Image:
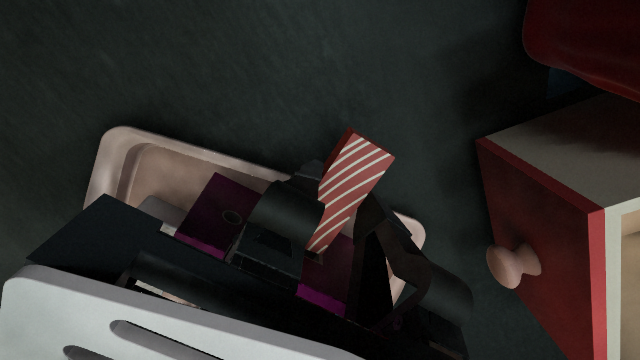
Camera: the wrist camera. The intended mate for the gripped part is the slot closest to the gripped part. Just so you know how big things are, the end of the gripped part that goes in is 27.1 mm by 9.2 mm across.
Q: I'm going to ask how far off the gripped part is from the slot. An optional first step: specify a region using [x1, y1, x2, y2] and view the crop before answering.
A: [230, 90, 420, 280]
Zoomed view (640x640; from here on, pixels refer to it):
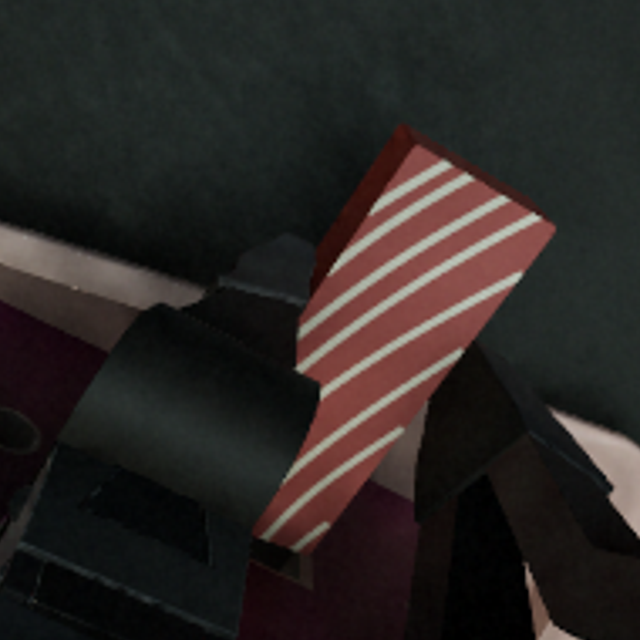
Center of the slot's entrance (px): [230, 531]
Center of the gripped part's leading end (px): [238, 515]
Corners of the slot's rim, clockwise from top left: [161, 481], [298, 545], [300, 581], [156, 515]
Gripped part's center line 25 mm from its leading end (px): [314, 408]
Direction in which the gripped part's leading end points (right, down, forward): [-0.52, 0.77, 0.36]
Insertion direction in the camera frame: [-0.51, 0.79, 0.35]
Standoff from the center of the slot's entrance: 3.0 mm
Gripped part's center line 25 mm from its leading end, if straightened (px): [312, 406]
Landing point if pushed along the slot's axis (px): [229, 527]
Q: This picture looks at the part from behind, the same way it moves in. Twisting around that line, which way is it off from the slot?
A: Counterclockwise.
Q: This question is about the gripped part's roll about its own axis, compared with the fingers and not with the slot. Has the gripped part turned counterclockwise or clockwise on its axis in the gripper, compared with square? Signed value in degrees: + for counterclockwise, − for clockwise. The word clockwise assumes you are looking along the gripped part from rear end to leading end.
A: 10
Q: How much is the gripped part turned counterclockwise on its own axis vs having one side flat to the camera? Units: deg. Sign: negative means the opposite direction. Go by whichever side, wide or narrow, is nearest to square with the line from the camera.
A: 28
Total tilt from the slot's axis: 1°
